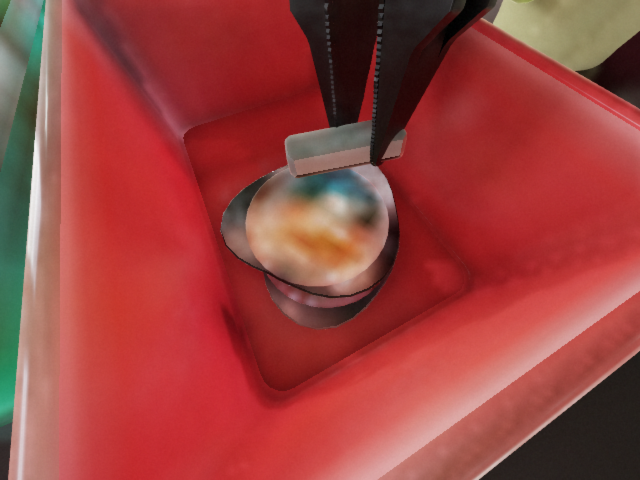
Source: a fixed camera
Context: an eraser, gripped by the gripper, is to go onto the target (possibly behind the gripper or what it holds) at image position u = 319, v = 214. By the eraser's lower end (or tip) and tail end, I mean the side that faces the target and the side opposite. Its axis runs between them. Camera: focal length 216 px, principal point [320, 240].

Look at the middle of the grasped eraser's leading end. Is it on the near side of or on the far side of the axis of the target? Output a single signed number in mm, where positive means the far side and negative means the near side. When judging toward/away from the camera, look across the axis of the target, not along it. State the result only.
12.1
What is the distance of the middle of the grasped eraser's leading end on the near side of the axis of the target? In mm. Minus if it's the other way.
-12.1
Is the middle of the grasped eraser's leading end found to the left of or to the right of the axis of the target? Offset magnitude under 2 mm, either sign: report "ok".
right
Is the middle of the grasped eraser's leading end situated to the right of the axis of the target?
yes
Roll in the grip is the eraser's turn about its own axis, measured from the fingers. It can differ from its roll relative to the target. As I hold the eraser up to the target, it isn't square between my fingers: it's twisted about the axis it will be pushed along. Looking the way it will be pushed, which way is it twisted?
Clockwise
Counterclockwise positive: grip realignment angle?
+35.3°
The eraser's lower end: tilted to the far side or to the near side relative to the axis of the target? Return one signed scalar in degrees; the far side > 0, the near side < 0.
-12.3
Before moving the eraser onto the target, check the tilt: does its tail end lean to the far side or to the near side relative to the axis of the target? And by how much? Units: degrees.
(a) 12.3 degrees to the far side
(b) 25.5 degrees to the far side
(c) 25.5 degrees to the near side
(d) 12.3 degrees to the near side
a
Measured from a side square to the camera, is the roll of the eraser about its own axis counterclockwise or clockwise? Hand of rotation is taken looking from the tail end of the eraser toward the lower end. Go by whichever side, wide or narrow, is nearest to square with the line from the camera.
counterclockwise
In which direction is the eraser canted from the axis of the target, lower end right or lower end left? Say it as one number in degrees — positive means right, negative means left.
6.3
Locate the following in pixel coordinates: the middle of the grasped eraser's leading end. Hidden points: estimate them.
[344, 160]
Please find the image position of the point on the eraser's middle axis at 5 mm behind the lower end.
[343, 145]
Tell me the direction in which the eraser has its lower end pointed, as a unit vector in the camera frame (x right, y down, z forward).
[0.11, 0.60, 0.79]
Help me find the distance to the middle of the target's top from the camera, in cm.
8.1 cm
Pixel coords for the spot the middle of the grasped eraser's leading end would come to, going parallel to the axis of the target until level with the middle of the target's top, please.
[340, 188]
